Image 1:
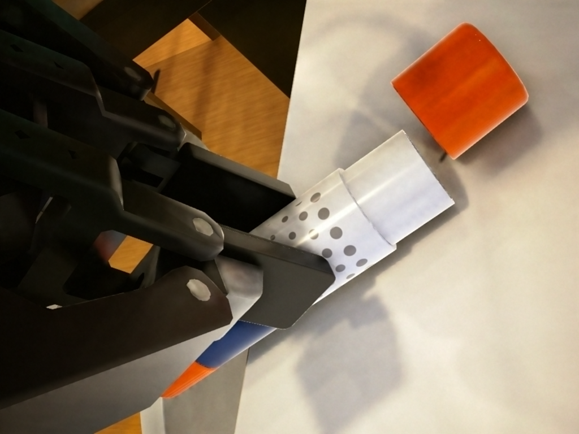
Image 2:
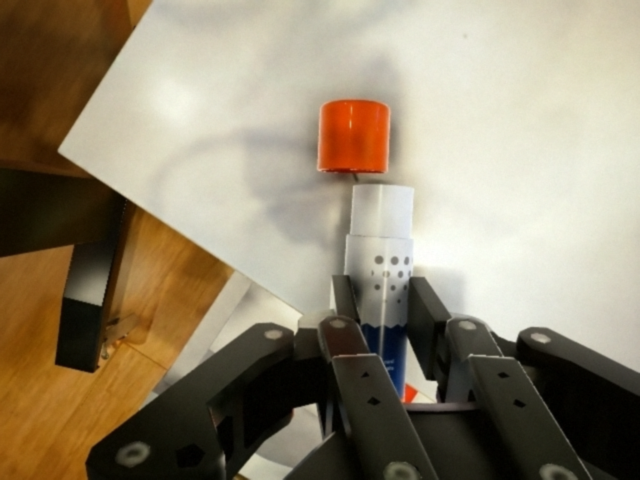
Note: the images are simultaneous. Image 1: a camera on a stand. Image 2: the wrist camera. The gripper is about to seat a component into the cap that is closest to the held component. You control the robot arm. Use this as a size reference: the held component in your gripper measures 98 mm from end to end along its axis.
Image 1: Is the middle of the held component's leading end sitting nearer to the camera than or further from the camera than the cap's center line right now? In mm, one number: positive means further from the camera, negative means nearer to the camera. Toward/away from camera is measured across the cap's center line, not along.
-7.1
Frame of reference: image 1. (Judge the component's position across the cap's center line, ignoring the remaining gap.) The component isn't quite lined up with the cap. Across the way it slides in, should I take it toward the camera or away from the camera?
away
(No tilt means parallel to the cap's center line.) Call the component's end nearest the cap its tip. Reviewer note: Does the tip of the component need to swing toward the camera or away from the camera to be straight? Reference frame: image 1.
The tip needs to swing 2° toward the camera.
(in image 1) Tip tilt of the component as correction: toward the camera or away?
As correction, the tip should be tilted 2° toward the camera.
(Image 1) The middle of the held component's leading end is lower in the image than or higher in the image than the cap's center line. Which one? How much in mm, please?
10.5 mm lower
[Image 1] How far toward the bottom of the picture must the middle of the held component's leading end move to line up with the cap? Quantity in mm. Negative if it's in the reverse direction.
-10.5
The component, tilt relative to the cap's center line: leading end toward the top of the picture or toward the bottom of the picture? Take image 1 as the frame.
down
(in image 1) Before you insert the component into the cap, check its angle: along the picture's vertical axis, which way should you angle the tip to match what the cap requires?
Up
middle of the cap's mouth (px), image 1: (421, 120)
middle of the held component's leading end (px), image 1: (428, 166)
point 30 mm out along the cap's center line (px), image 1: (336, 189)
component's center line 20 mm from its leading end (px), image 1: (365, 209)
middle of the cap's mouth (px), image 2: (352, 171)
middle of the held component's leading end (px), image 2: (383, 187)
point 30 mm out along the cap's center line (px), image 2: (349, 248)
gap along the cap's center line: 5.7 mm
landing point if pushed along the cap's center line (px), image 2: (383, 172)
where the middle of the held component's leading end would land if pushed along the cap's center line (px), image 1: (446, 152)
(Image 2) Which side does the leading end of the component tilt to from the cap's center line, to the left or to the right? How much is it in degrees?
1° right
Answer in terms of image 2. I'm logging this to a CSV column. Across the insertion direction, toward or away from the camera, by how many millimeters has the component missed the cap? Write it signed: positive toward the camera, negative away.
-3.3
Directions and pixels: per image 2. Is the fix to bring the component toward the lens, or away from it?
Toward the lens, 3.3 mm.
